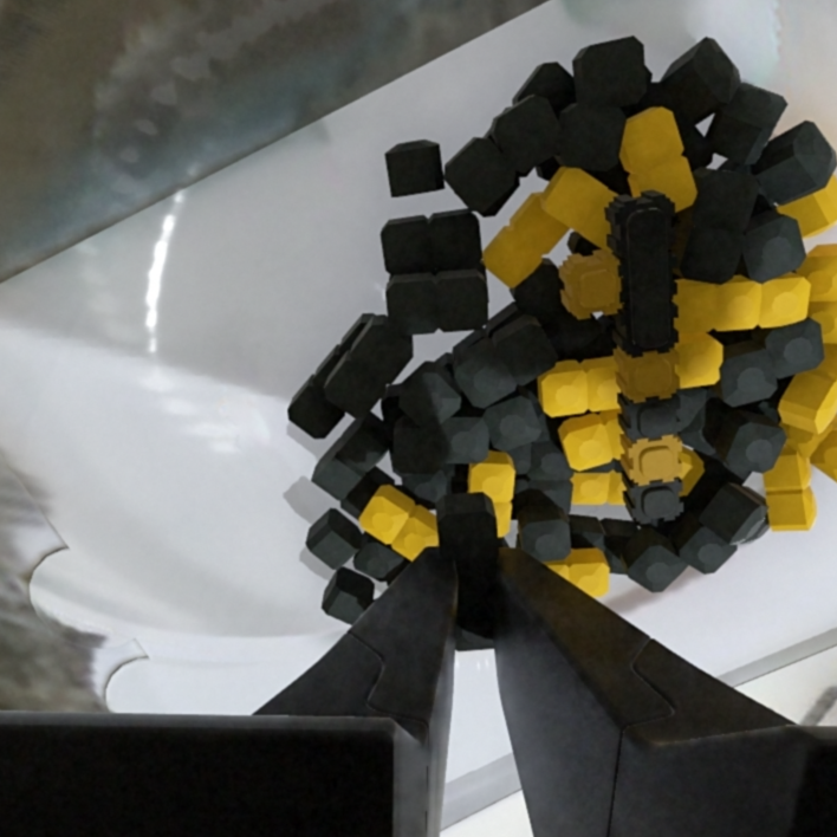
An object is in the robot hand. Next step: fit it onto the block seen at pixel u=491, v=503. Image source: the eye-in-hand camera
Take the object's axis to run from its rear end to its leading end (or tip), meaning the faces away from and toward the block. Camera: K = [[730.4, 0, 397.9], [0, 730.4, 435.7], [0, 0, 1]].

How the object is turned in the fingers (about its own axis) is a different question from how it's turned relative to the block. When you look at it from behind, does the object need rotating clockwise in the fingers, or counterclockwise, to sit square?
clockwise

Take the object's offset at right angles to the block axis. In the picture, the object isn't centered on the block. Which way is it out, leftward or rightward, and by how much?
Leftward, 5.0 mm

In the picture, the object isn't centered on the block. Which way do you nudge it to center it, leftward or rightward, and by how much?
Rightward, 5.0 mm

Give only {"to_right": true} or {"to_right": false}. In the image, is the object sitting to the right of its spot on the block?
{"to_right": false}

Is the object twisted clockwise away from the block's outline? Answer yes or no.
No

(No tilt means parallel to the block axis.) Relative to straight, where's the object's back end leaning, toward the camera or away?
It's leaning toward the camera.

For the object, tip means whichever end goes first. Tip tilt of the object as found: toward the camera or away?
As found, the tip is tilted 3° away from the camera.

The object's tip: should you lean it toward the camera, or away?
toward
